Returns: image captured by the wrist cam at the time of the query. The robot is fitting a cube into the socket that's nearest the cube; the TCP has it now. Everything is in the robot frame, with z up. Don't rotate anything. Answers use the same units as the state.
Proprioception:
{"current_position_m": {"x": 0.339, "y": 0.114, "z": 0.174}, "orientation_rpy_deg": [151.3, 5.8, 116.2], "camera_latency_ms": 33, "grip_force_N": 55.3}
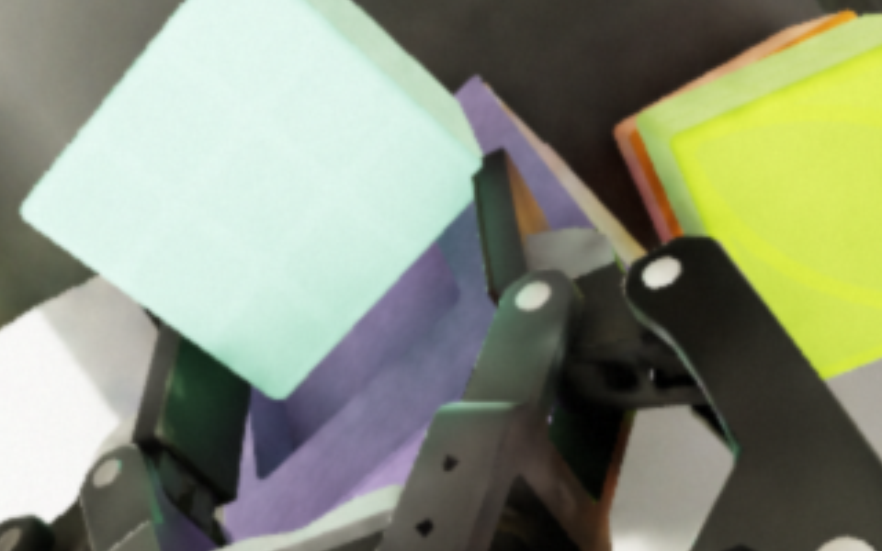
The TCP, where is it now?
{"x": 0.339, "y": 0.114, "z": 0.174}

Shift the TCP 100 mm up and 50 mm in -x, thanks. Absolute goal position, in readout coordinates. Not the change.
{"x": 0.289, "y": 0.114, "z": 0.274}
